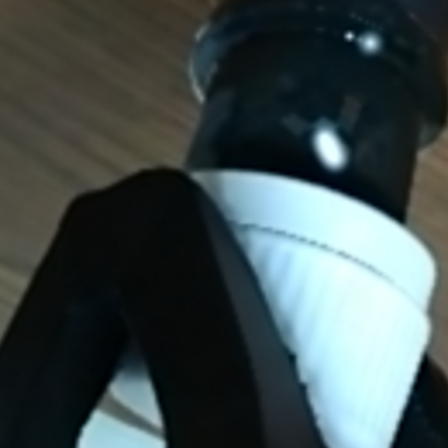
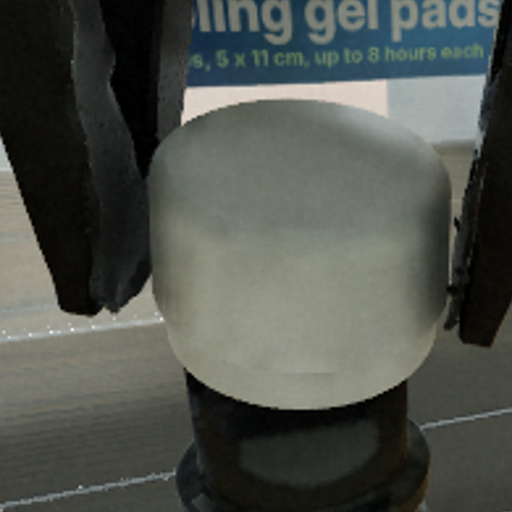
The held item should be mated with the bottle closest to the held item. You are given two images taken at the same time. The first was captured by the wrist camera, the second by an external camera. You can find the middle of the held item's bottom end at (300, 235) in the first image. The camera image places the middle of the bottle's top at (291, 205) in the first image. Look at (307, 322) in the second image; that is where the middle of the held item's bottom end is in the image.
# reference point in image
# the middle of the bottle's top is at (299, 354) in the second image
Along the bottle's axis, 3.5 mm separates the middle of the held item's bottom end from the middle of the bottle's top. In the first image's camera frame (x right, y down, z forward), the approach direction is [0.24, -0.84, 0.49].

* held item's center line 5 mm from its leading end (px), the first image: (286, 279)
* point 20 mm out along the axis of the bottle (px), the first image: (248, 374)
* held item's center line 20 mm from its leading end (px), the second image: (306, 172)
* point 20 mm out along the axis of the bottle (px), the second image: (285, 193)
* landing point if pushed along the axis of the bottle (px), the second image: (309, 348)
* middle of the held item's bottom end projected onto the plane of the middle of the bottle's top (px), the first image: (306, 207)
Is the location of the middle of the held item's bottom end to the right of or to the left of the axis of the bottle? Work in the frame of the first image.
right
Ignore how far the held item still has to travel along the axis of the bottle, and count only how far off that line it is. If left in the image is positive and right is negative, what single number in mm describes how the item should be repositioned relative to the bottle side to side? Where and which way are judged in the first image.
+2 mm
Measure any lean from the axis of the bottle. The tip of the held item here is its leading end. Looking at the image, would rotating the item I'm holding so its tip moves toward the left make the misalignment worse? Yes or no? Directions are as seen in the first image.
No
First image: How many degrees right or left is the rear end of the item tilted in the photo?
3° left.
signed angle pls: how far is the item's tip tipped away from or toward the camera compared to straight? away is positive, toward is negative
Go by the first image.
-10°
